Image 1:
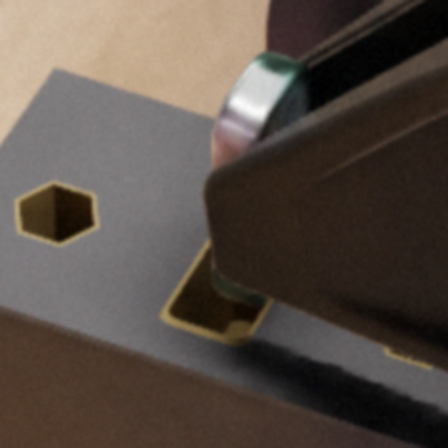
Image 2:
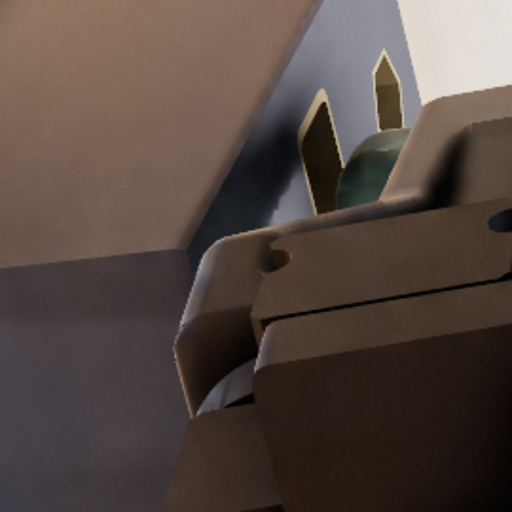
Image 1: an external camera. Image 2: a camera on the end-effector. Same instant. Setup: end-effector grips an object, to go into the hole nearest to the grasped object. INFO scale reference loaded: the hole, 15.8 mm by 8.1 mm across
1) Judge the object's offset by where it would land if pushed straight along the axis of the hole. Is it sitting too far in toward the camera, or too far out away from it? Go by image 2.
Too far in toward the camera
